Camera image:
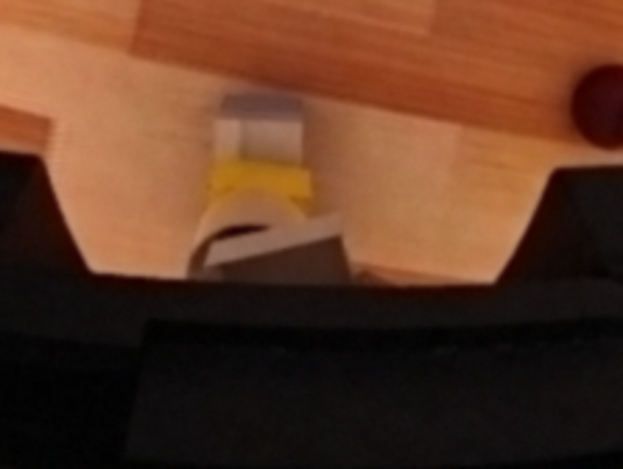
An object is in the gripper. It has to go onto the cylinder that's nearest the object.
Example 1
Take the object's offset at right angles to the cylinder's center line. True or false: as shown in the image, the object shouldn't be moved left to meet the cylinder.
False
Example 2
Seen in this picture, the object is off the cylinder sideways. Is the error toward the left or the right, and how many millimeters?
Toward the right, 9.4 mm
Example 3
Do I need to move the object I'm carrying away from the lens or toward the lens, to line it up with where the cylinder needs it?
I need to move it away from the lens.
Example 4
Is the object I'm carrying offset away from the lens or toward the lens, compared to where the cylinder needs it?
It's offset toward the lens.
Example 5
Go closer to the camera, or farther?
Farther.
